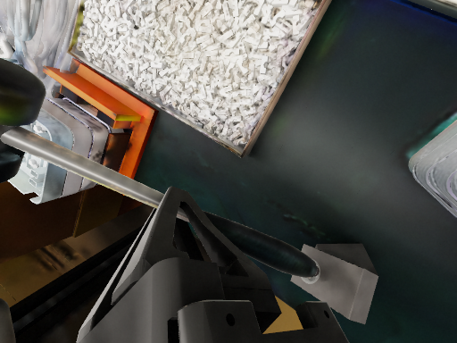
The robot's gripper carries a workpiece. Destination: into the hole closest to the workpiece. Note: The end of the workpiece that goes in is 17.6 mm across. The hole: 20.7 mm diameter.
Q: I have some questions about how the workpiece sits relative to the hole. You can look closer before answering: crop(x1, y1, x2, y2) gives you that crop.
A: crop(260, 230, 370, 340)
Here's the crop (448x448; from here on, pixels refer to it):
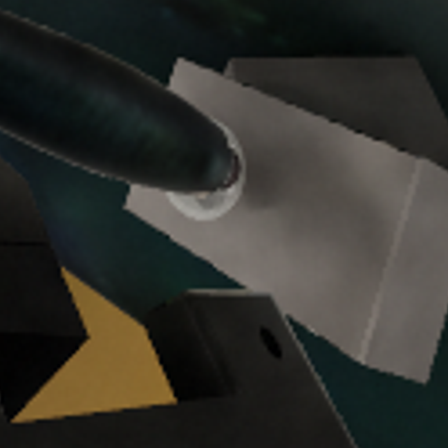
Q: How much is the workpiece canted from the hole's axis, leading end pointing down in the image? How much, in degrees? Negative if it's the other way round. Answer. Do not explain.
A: 0
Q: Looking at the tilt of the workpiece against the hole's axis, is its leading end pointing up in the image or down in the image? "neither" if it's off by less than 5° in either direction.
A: neither
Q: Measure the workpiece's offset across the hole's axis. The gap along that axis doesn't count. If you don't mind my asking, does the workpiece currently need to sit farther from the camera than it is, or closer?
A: farther
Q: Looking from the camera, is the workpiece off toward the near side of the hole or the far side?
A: Near side
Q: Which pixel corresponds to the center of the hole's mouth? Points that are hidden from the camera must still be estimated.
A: (200, 166)
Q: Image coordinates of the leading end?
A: (224, 168)
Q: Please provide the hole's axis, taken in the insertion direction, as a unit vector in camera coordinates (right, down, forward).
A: [0.77, 0.46, 0.44]
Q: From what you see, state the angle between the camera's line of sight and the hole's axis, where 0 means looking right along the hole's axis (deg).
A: 35
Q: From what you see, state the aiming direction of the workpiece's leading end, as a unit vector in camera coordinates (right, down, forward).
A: [0.77, 0.47, 0.43]
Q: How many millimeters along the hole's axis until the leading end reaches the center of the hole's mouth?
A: 10.6 mm
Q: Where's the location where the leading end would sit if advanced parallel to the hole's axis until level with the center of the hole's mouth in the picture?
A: (249, 179)
